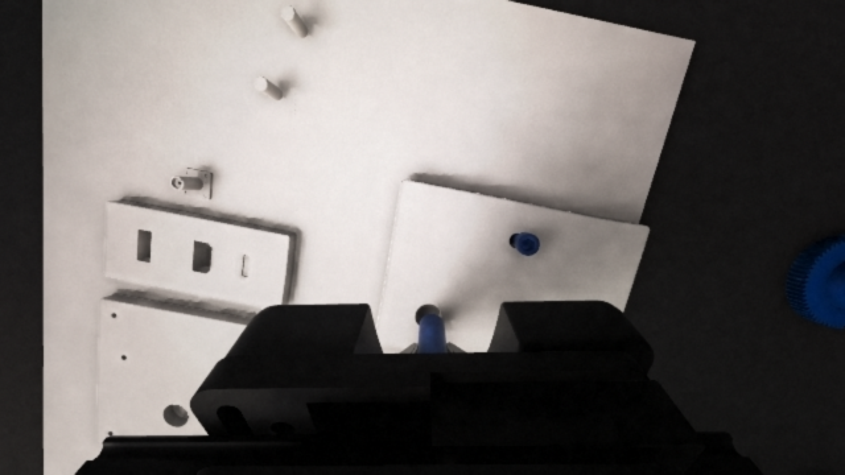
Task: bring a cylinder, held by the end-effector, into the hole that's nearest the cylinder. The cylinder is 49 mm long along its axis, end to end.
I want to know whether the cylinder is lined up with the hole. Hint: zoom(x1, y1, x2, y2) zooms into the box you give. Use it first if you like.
zoom(360, 260, 500, 400)
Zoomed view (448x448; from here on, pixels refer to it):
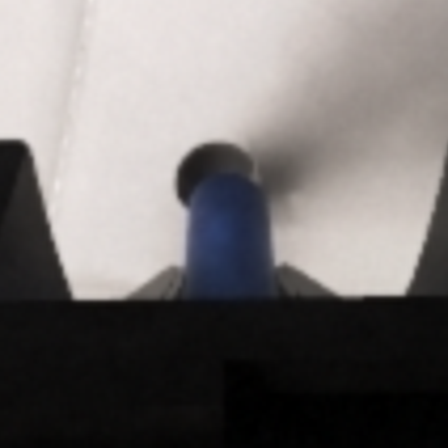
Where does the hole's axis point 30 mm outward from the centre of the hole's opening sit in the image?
(218, 257)
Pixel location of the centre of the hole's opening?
(217, 182)
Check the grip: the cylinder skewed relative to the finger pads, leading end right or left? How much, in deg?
0°
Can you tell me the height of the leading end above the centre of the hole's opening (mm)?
3.4
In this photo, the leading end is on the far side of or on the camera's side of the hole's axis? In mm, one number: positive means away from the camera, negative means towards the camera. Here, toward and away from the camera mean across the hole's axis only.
+4.1
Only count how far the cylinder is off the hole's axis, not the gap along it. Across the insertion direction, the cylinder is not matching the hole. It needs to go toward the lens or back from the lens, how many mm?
Toward the lens, 4.1 mm.
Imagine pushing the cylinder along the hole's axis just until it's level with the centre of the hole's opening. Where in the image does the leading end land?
(228, 201)
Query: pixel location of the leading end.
(228, 209)
